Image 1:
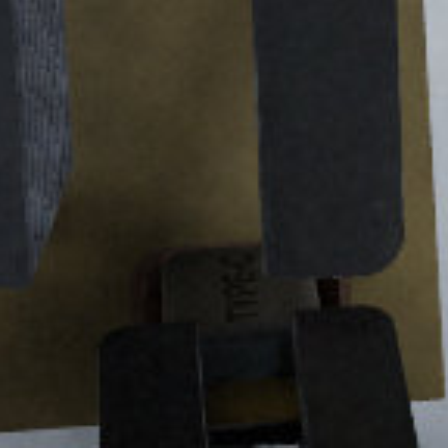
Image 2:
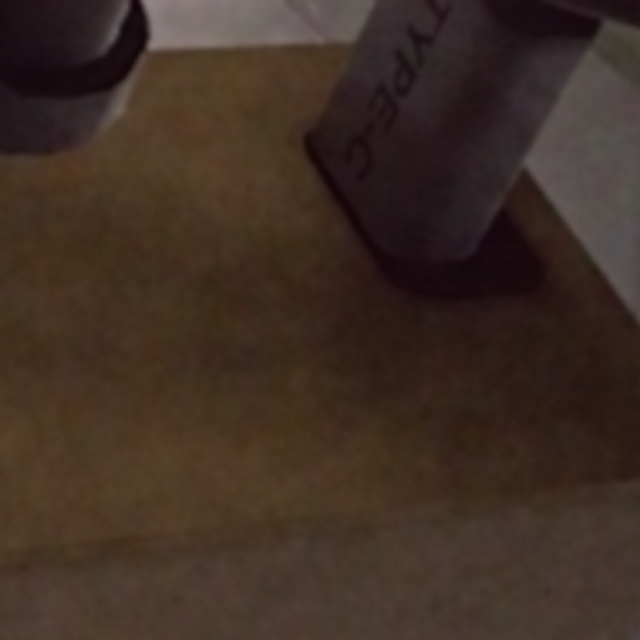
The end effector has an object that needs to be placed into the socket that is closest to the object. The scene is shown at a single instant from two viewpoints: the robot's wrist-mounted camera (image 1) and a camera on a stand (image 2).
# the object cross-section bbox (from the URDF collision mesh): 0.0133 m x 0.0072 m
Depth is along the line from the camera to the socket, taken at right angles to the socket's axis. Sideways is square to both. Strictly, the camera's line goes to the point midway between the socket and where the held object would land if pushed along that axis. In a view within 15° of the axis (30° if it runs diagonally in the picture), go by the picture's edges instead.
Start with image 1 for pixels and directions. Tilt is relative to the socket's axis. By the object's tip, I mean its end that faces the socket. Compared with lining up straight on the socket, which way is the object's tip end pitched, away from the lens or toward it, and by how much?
Toward the lens, 4°
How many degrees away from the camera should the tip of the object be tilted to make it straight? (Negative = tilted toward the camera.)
4°
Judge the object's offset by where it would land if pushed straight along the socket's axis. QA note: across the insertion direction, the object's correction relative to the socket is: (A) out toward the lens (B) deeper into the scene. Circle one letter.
B
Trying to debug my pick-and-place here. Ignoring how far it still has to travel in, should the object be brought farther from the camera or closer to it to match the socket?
Farther
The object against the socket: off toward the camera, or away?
toward the camera
